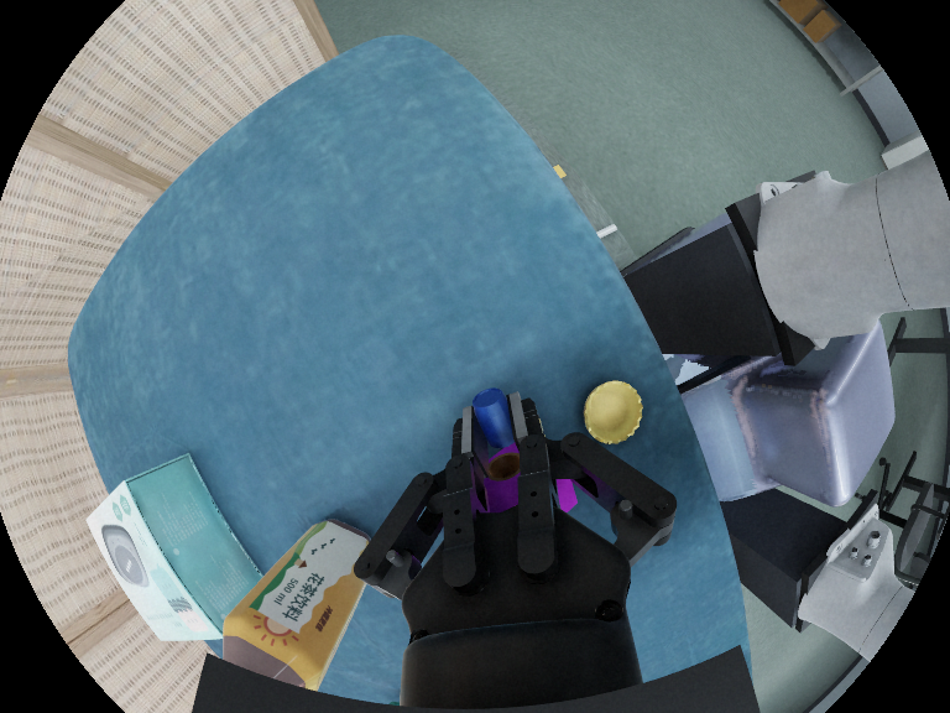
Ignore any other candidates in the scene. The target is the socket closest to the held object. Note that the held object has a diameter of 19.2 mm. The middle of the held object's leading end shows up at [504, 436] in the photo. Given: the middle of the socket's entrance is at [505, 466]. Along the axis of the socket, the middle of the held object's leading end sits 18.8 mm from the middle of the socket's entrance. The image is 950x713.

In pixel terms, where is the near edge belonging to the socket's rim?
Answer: [509, 476]
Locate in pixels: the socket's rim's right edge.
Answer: [520, 459]
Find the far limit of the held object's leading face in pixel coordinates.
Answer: [499, 427]
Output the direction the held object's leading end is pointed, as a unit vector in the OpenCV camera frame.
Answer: [0.35, 0.84, 0.42]
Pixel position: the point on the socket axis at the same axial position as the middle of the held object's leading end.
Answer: [494, 442]
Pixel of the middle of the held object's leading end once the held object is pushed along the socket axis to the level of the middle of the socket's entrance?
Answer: [514, 460]
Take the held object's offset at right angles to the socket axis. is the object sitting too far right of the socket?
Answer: yes
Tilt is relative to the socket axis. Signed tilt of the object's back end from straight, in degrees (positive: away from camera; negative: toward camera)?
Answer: -5.3°
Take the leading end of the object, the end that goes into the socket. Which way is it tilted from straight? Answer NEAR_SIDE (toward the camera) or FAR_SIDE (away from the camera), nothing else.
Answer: FAR_SIDE
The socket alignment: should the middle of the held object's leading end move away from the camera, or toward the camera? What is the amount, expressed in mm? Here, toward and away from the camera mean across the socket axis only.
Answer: 1.7 mm toward
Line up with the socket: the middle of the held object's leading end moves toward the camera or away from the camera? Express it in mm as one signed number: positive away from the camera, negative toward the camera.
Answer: -1.7
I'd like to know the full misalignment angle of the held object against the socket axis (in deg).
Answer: 5.3
